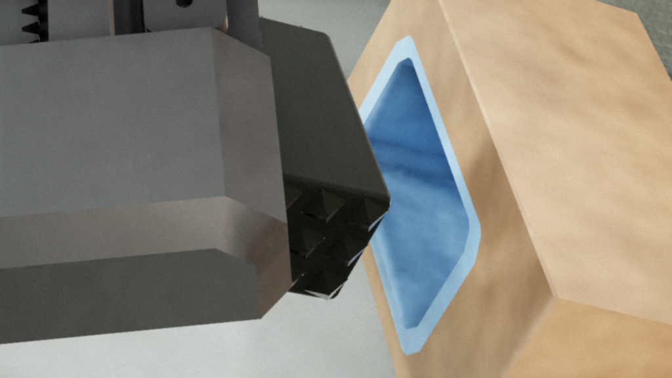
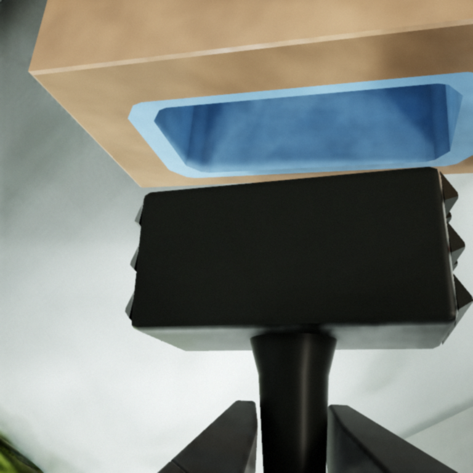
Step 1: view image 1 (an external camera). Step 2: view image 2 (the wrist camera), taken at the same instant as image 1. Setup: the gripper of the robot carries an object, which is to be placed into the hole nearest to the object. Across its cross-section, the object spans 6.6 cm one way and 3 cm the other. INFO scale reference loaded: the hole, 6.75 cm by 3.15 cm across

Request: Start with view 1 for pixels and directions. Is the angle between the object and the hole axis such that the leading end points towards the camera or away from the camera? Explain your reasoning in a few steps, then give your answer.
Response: If it were straight, the object would be seen about 67° from end-on
It's seen about 64° from end-on
Its rear end leans 67 - 64 = 3° towards the camera, so its leading end points away from the camera
Answer: away
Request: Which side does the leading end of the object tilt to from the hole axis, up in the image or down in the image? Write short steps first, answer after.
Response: Leading end at (333, 163)
10 mm back along its center line: (293, 154)
If it were straight, that would be at (293, 153)
The difference has a component of 1.5 px down in the image
At about 4.57 px/mm, that's 1.5 / 4.57 = 0.3 mm
Its rear end leans asin(0.3 / 10) = 2° that way, so its leading end points up in the image
Answer: up
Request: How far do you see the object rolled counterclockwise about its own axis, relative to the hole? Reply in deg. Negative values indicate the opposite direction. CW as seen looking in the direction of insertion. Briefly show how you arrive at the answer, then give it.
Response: Across its leading end, its midline runs from (306, 212) to (362, 112)
Matched to the hole, that would run from (306, 212) to (362, 112)
So it's rolled about 0°
Answer: 0
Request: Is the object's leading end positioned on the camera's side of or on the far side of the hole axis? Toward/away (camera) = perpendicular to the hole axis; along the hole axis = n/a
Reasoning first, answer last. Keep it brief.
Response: View 1: leading end at (333, 163), hole at (407, 189)
View 2: leading end at (291, 206), hole at (302, 136)
Let g be the gap along the axis, d the offset away from view 1's camera, and s the offset downward in view 1
s ≈ -1.4 mm
In view 1 it looks 17.2 mm out along the axis: 0.9 g + 0.43 d = 17.2
In view 2 it looks -1.8 mm across the axis (right is positive): -0.73 d + 0.69 s = -1.8
Solving: g = 18.6 mm, d = 1.1 mm
Answer: far side
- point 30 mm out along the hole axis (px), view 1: (287, 158)
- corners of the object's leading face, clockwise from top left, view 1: (330, 29), (397, 204), (337, 306), (277, 127)
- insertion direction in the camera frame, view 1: [0.89, 0.22, 0.40]
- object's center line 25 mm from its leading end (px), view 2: (292, 316)
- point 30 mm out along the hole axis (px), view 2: (297, 255)
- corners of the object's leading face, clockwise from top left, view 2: (138, 190), (444, 161), (429, 221), (185, 238)
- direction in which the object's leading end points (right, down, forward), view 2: [0.03, -0.93, 0.36]
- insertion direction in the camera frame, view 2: [0.08, -0.94, 0.34]
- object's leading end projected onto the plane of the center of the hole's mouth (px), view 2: (295, 135)
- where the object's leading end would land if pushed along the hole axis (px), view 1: (407, 182)
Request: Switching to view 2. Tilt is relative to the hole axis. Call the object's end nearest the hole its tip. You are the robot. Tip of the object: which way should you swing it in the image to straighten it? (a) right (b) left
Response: a
